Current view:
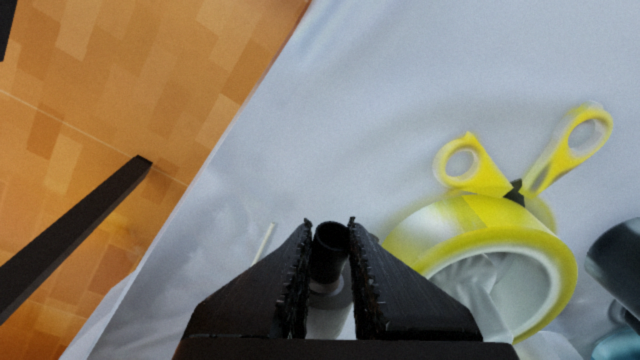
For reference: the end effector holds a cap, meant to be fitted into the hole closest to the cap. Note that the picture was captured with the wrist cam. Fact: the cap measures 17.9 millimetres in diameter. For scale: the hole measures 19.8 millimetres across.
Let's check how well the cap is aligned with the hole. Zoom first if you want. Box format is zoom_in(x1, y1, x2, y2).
zoom_in(270, 200, 380, 310)
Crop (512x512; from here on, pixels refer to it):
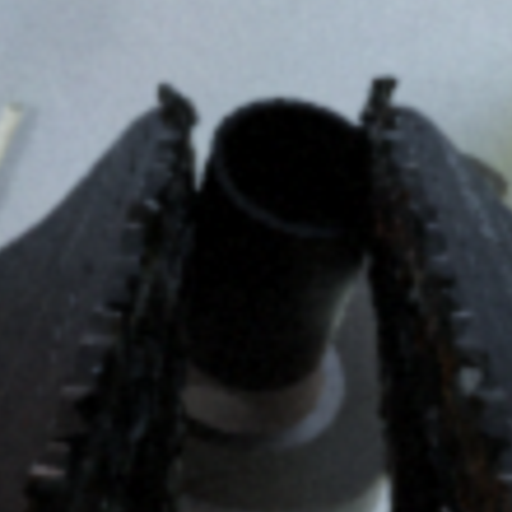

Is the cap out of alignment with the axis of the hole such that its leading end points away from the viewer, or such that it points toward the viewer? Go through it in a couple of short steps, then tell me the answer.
If it were straight, the cap would be seen about 47° from end-on
It's seen about 39° from end-on
Its back end leans 47 - 39 = 8° toward the viewer, so its leading end points away from the viewer
Final answer: Away

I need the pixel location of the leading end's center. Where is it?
(245, 325)

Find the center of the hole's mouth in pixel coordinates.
(235, 359)

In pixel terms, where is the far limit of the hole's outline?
(254, 298)

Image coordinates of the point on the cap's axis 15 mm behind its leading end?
(277, 232)

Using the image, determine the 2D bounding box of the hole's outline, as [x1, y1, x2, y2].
[144, 291, 325, 435]

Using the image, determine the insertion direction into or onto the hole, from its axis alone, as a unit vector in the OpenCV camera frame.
[-0.23, 0.86, 0.45]

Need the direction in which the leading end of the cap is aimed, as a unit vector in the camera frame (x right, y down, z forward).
[-0.21, 0.79, 0.57]

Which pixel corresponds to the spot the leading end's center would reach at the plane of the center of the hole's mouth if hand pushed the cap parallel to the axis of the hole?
(238, 348)

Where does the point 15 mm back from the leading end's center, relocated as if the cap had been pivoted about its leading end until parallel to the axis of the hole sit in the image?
(279, 218)
